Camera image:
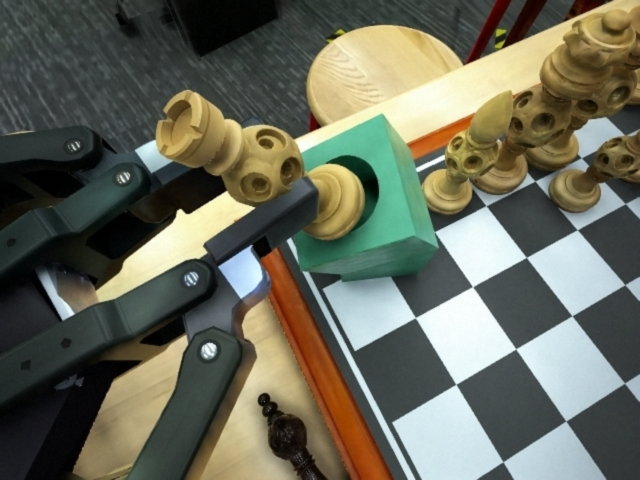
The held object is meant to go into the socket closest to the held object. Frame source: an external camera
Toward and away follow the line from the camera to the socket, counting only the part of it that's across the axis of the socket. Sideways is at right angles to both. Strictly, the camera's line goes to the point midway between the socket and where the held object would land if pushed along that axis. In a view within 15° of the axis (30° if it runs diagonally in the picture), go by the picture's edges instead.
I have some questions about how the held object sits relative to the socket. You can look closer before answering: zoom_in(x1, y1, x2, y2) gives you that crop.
zoom_in(150, 80, 440, 370)
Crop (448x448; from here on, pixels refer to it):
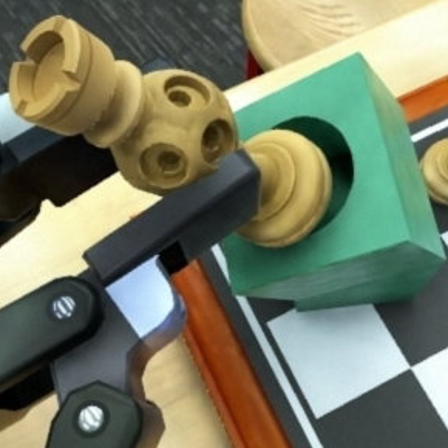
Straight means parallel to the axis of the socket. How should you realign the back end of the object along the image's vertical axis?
Tilt it down
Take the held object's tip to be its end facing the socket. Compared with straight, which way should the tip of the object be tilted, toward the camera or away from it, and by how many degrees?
Away from the camera, 3.9°
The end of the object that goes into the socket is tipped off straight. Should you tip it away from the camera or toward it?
away
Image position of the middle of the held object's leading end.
[283, 193]
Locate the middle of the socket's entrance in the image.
[295, 176]
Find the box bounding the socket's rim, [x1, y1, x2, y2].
[242, 116, 353, 238]
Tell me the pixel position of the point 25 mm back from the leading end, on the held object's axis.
[229, 163]
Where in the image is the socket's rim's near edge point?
[346, 201]
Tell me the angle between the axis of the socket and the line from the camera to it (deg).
30.1
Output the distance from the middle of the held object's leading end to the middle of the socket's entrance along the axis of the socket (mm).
4.4
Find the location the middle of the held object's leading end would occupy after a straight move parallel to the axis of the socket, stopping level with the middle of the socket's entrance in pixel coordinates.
[290, 196]
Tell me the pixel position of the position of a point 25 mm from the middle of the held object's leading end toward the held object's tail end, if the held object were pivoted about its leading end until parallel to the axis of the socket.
[232, 170]
